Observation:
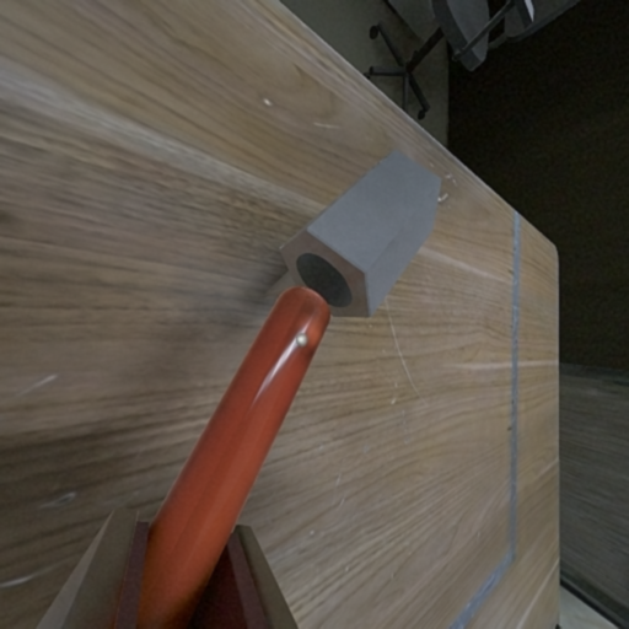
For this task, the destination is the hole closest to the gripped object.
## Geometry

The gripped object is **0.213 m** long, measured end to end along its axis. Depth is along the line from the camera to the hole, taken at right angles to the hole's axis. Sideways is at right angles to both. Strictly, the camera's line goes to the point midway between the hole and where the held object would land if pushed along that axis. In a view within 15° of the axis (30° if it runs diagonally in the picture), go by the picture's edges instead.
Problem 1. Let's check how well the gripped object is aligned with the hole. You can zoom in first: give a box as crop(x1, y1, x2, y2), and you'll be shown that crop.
crop(150, 180, 410, 440)
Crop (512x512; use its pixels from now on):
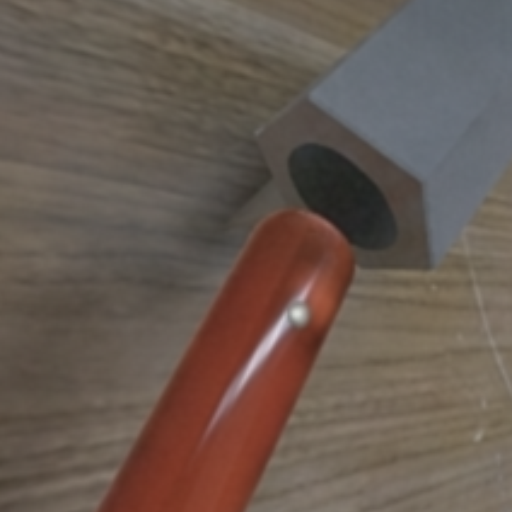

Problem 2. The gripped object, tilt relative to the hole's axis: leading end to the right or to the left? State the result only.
left

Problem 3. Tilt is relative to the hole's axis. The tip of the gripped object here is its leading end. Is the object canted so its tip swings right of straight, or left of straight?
Left

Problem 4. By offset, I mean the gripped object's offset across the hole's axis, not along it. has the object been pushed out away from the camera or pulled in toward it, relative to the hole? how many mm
pulled in toward the camera, 2 mm

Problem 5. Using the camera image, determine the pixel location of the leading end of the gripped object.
(319, 223)

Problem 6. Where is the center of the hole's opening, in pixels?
(340, 201)

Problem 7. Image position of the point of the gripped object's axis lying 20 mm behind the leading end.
(252, 357)

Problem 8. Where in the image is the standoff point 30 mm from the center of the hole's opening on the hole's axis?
(196, 361)

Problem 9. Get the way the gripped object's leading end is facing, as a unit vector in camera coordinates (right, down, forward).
[0.40, -0.83, 0.38]

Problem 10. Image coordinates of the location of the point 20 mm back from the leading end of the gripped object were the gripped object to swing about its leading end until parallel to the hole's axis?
(218, 335)

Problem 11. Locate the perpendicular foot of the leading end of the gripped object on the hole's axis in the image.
(314, 229)

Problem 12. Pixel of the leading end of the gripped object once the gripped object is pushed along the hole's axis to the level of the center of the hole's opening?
(345, 194)

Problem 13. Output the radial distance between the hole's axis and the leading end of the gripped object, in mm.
2
